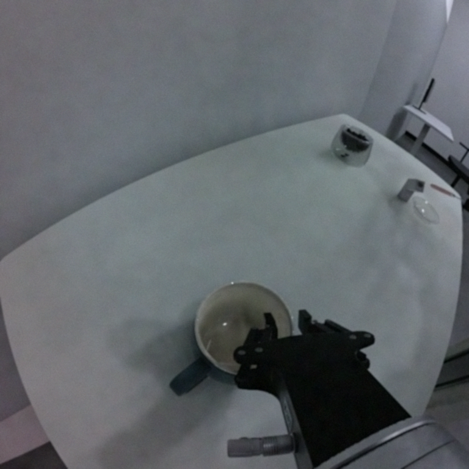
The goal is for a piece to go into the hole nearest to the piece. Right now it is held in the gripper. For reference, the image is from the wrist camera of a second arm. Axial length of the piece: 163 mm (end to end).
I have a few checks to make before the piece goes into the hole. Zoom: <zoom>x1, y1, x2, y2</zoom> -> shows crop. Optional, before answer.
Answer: <zoom>369, 140, 469, 240</zoom>
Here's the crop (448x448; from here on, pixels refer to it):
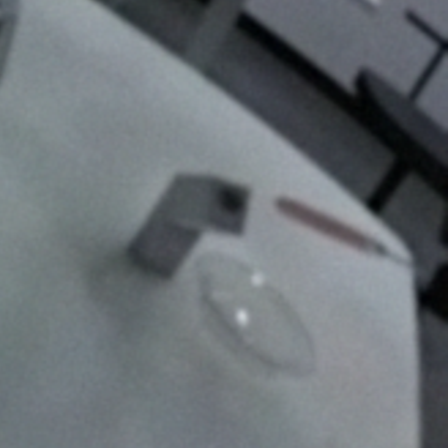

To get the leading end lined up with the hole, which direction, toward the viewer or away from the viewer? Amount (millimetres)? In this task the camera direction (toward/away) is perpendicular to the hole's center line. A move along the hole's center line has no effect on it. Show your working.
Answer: Leading end at (278, 203), hole at (230, 200)
Gap along the axis ≈ 35.4 mm
Pushed straight in, it lands at (240, 199)
Its miss has a component of 10.5 px away from the viewer
Scale that way ≈ 1.5 px/mm
Offset = 10.5 / 1.5 = 7.0 mm
Final answer: toward, 7.0 mm

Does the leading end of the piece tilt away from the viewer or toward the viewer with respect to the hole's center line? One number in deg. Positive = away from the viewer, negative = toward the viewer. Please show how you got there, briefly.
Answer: Leading end at (278, 203)
50 mm back along its center line: (350, 238)
If it were straight, that would be at (337, 208)
The difference has a component of 17.9 px away from the viewer
At about 1.55 px/mm, that's 17.9 / 1.55 = 11.5 mm
Its tail end leans asin(11.5 / 50) = 13° that way, so its leading end points toward the viewer
Final answer: -13

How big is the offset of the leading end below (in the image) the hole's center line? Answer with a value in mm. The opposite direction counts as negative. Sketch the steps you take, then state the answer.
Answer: Leading end at (278, 203), hole at (230, 200)
Gap along the axis ≈ 35.4 mm
Pushed straight in, it lands at (240, 199)
Its miss has a component of 1.6 px toward the top of the picture
Scale that way ≈ 1.98 px/mm
Offset = 1.6 / 1.98 = 0.8 mm
Final answer: -0.8

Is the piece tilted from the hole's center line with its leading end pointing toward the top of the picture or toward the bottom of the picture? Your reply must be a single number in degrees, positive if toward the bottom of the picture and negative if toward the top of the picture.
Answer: -15
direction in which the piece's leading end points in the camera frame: [-0.04, -0.46, 0.89]
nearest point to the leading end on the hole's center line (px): (267, 203)
